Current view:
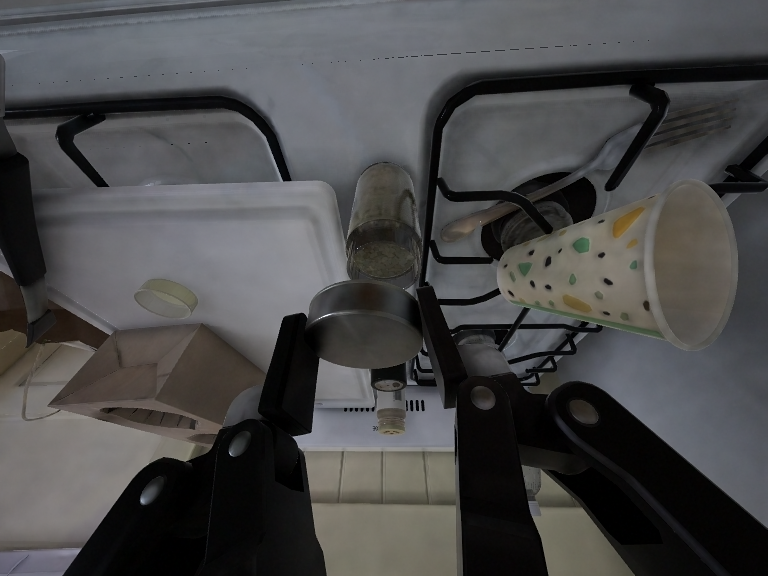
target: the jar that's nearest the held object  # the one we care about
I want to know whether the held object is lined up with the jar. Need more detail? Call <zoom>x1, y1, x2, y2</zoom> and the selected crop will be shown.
<zoom>270, 210, 460, 400</zoom>
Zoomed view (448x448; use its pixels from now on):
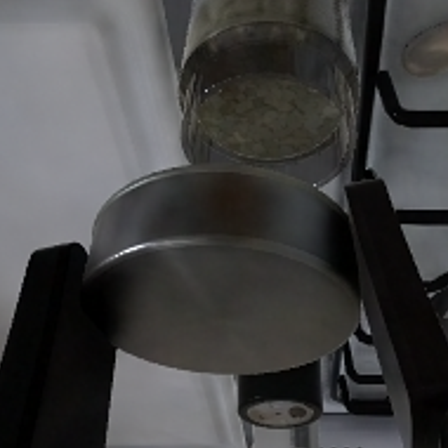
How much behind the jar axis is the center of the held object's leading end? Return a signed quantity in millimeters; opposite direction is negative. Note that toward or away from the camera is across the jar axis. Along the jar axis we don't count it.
-5.1
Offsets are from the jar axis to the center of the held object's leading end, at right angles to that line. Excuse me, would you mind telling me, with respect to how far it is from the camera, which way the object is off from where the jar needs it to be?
Too near the camera
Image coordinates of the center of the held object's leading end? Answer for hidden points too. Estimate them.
[226, 249]
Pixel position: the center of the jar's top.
[268, 143]
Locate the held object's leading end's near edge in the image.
[226, 160]
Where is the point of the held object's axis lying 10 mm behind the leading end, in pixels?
[223, 300]
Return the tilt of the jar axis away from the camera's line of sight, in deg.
44°
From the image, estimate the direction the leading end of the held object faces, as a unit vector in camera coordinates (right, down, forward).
[0.02, -0.76, 0.65]
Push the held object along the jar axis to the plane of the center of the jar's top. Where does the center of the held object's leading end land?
[235, 125]
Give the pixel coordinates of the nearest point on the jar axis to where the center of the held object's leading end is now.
[266, 267]
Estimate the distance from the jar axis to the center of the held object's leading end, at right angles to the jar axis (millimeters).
8.8 mm
